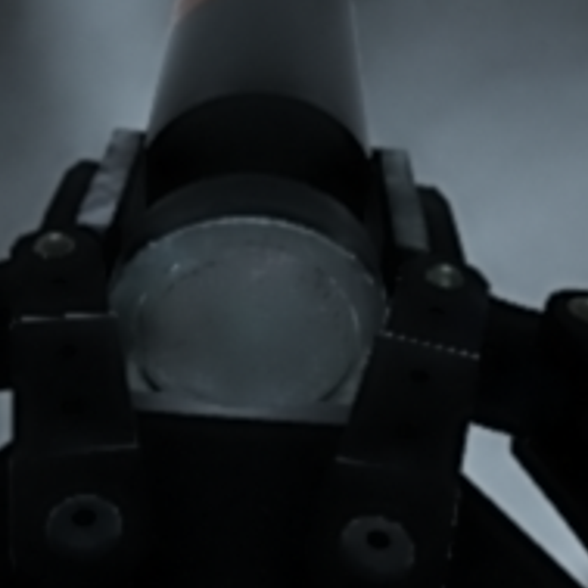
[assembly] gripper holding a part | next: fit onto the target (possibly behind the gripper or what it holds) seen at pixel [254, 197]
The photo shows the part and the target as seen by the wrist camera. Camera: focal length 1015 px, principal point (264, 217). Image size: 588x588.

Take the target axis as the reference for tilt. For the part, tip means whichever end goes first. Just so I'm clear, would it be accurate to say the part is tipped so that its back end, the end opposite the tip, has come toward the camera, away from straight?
Yes

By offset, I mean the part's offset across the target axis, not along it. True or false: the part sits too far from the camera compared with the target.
True

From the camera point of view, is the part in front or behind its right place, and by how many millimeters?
Behind, 2.1 mm
